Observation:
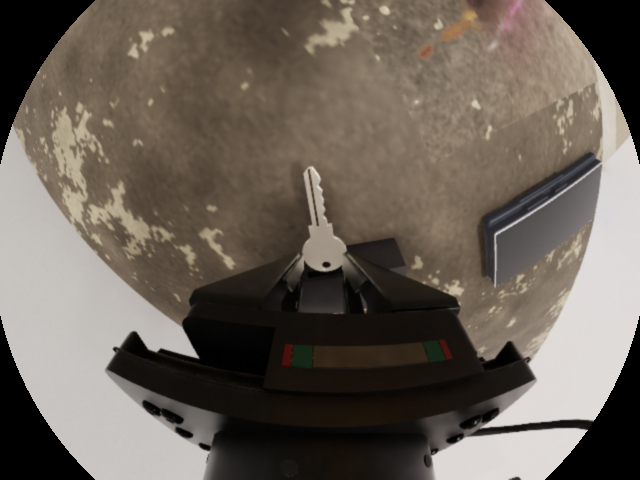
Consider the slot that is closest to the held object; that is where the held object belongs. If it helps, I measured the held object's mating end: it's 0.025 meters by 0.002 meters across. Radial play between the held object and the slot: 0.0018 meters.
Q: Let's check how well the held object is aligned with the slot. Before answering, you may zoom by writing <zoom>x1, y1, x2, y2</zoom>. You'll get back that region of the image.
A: <zoom>270, 140, 480, 350</zoom>
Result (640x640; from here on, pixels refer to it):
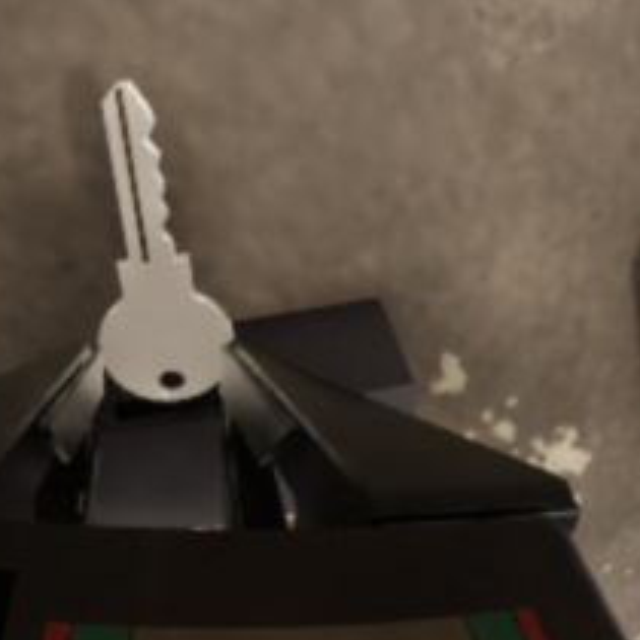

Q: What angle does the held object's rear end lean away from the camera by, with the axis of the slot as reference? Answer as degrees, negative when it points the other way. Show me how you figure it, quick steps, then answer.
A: Leading end at (175, 398)
50 mm back along its center line: (133, 150)
If it were straight, that would be at (114, 165)
The difference has a component of 12.3 px away from the camera
At about 2.46 px/mm, that's 12.3 / 2.46 = 5.0 mm
Its rear end leans asin(5.0 / 50) = 6° that way, so its leading end points towards the camera
Answer: 6

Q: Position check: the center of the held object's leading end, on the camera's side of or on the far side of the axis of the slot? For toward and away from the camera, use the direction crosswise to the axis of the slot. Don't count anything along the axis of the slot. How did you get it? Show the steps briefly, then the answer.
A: Leading end at (175, 398), slot at (177, 403)
Gap along the axis ≈ 8.2 mm
Pushed straight in, it lands at (182, 427)
Its miss has a component of 25.0 px towards the camera
Scale that way ≈ 3.4 px/mm
Offset = 25.0 / 3.4 = 7.4 mm
Answer: Camera's side

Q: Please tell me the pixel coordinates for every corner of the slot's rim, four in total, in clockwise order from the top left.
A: (112, 403), (243, 383), (246, 402), (110, 421)

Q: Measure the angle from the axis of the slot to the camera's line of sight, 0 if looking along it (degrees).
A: 46

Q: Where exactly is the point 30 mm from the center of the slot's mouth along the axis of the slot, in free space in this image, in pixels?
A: (147, 287)

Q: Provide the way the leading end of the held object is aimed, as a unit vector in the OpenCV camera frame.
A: [0.15, 0.86, 0.49]

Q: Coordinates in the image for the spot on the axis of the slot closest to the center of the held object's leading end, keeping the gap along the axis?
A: (170, 374)
